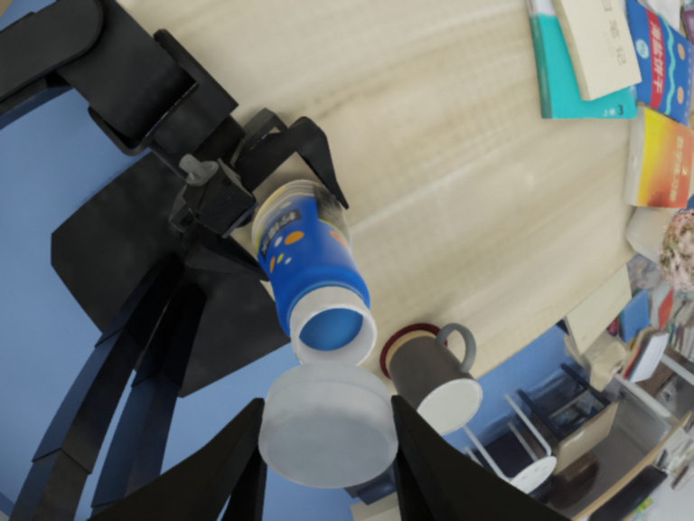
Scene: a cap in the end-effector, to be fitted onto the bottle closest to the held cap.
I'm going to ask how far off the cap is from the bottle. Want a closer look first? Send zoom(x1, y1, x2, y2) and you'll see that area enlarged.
zoom(180, 250, 410, 480)
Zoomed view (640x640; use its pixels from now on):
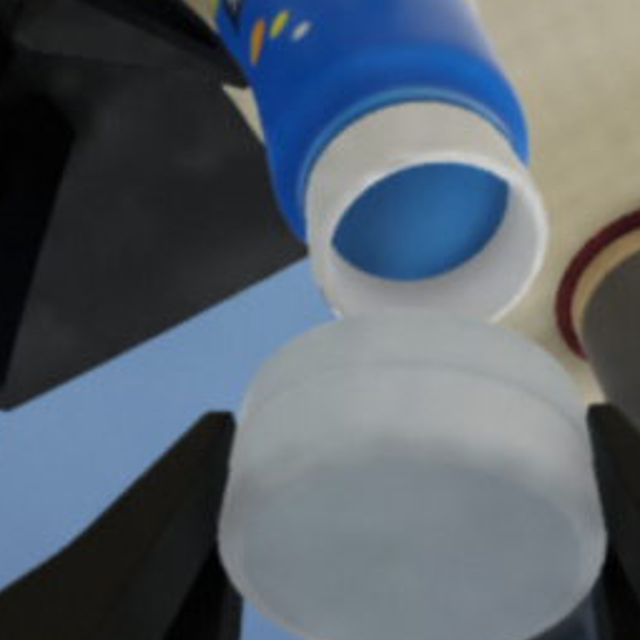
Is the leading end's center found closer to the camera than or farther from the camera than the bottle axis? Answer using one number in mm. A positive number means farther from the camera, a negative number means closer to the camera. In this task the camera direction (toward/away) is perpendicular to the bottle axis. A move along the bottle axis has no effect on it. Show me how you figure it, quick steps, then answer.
Leading end at (412, 439), bottle at (433, 254)
Gap along the axis ≈ 32.1 mm
Pushed straight on, it lands at (374, 286)
Its miss has a component of 14.9 px farther from the camera
Scale that way ≈ 5.58 px/mm
Offset = 14.9 / 5.58 = 2.7 mm
Final answer: 2.7
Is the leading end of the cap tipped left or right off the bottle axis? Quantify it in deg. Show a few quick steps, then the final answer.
Leading end at (412, 439)
20 mm back along its center line: (411, 571)
If it were straight, that would be at (447, 567)
The difference has a component of 35.1 px left
At about 9.66 px/mm, that's 35.1 / 9.66 = 3.6 mm
Its tail end leans asin(3.6 / 20) = 10° that way, so its leading end points right
Final answer: 10 degrees right
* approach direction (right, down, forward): [-0.22, -0.35, 0.91]
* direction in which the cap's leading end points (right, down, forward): [-0.03, -0.37, 0.93]
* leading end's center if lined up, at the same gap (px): (485, 401)
